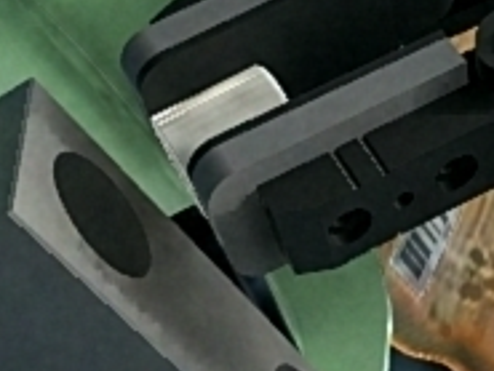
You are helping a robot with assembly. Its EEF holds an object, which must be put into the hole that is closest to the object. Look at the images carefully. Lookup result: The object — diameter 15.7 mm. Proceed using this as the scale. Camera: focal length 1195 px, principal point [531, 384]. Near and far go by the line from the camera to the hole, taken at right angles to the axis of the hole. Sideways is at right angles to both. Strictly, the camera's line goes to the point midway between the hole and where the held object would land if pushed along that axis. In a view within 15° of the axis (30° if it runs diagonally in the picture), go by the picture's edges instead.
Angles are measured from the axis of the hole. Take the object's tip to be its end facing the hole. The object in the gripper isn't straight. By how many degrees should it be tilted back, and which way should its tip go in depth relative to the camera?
23°, tip away from the camera
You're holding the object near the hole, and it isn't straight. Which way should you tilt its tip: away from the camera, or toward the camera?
away
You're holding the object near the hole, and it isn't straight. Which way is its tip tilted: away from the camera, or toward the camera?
toward
